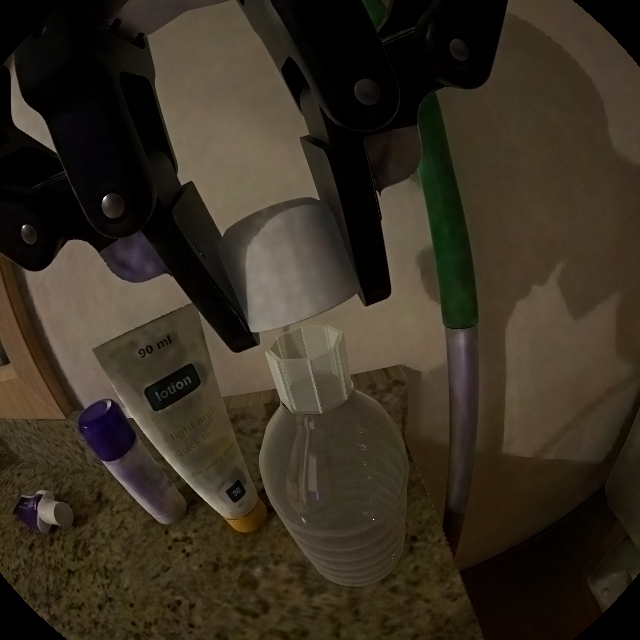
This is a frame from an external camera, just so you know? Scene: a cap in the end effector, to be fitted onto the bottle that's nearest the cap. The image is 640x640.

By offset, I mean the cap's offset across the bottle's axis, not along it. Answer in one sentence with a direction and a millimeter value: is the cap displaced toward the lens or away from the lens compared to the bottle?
It is displaced 10.0 mm toward the lens.

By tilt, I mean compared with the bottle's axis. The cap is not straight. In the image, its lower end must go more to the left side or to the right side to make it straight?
left

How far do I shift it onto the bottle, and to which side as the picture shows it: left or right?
2.0 mm to the left

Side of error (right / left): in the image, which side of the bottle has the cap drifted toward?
Right

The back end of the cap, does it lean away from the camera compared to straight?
Yes

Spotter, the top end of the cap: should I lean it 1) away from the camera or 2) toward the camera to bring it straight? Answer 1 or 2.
2
